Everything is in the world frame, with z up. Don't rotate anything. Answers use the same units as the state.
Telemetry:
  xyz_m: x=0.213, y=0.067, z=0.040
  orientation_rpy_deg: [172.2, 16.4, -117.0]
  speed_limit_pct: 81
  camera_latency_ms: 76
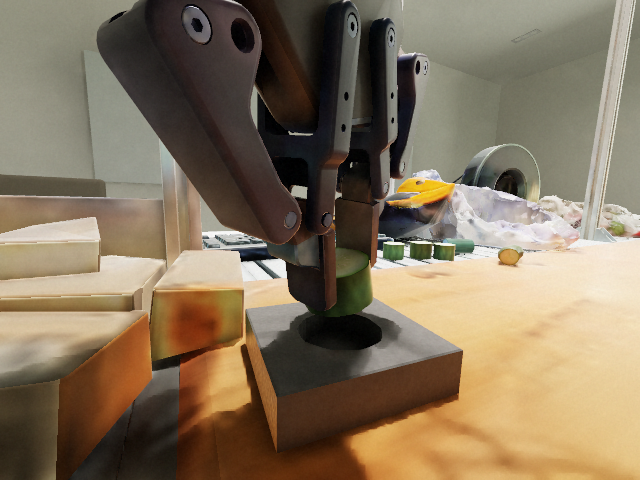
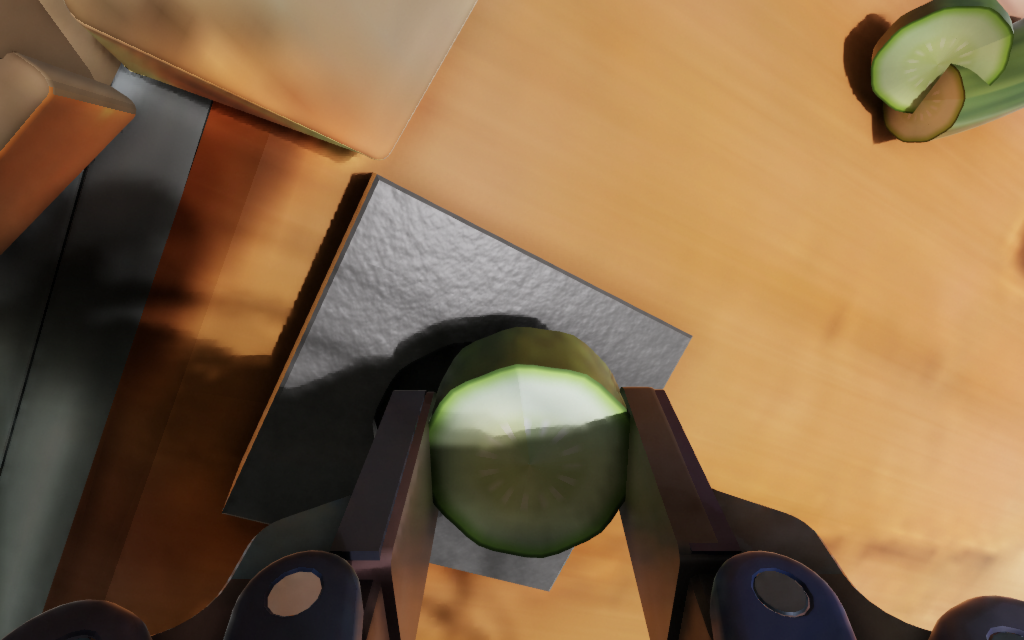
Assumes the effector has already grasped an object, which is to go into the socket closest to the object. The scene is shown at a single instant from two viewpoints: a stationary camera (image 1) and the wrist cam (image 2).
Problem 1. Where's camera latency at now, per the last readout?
76 ms

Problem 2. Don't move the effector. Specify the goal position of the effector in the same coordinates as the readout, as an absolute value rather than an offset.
x=0.213, y=0.067, z=0.040
